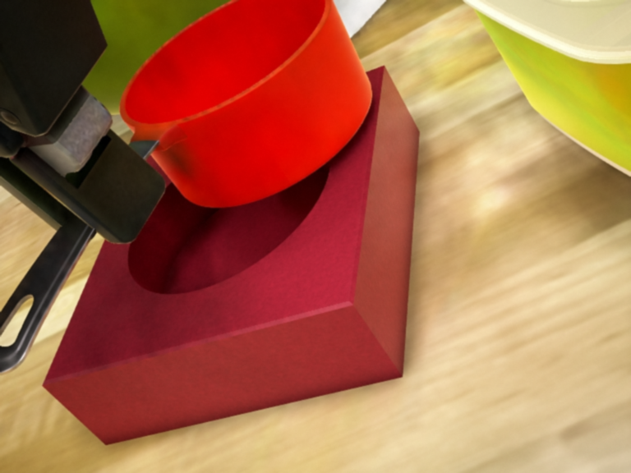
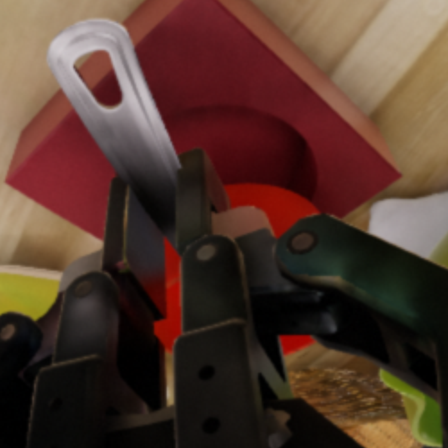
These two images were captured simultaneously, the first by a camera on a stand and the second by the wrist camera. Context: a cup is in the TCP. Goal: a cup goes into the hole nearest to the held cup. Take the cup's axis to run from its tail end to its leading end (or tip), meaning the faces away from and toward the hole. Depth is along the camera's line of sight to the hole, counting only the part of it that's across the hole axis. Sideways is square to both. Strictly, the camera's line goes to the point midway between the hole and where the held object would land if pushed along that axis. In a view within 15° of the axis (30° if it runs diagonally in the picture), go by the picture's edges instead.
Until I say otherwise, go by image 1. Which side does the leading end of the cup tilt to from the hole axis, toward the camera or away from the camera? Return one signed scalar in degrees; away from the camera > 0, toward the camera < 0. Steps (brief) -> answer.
If it were straight, the cup would be seen about 62° from end-on
It's seen about 63° from end-on
Its tail end leans 63 - 62 = 1° away from the camera, so its leading end points toward the camera
Final answer: -1

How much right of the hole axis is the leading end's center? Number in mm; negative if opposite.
25.1

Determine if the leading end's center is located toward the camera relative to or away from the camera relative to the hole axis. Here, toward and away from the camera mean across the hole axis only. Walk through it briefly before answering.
Image 1: leading end at [274, 136], hole at [226, 204]
Image 2: leading end at [236, 244], hole at [216, 189]
Let g be the gap along the axis, d the offset away from image 1's camera, and s the offset to the right in image 1
s ≈ 25.1 mm
In image 1 it looks 8.7 mm out along the axis: 0.87 g + 0.49 d - 0.03 s = 8.7
In image 2 it looks 5.2 mm across the axis (right is positive): 0.94 d - 0.33 s = 5.2
Solving: g = 2.8 mm, d = 14.3 mm
Final answer: Away

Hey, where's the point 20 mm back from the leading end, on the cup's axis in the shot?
[244, 86]

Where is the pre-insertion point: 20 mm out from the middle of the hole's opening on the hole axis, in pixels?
[191, 158]

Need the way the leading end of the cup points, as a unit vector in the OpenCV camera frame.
[0.44, 0.71, 0.55]

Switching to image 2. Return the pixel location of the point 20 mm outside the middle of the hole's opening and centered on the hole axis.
[221, 231]

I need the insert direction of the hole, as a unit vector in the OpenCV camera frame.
[-0.15, -0.57, 0.81]

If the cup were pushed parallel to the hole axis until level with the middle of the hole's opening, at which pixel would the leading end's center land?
[235, 239]

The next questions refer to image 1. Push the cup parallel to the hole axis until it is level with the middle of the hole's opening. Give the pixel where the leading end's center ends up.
[278, 142]
